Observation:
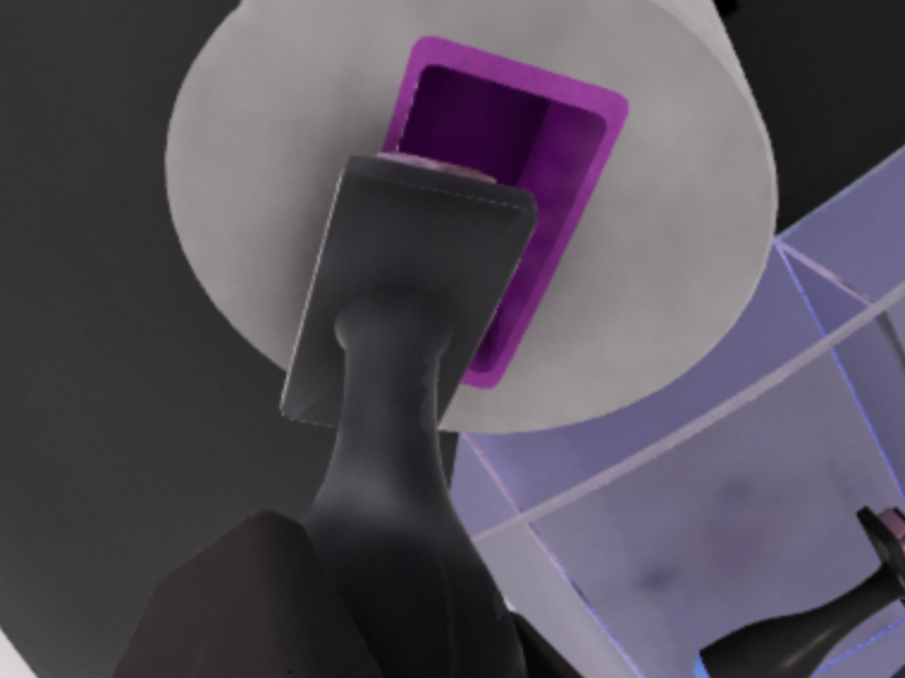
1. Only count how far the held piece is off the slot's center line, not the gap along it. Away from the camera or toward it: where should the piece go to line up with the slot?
Toward it
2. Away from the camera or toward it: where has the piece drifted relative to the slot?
Away from it
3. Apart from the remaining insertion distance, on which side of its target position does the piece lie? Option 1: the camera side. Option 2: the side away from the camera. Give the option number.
2
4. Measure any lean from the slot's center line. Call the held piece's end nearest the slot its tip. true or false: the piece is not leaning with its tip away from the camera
true
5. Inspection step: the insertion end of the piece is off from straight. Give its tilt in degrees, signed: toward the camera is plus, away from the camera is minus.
2°
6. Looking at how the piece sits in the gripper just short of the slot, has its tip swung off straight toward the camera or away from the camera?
Its tip has swung 2° toward the camera.
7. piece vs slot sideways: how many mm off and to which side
6 mm, left
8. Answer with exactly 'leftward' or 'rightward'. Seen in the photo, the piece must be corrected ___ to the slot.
rightward
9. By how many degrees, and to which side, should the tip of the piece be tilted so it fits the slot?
8° to the right
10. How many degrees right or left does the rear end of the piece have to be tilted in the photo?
8° left.
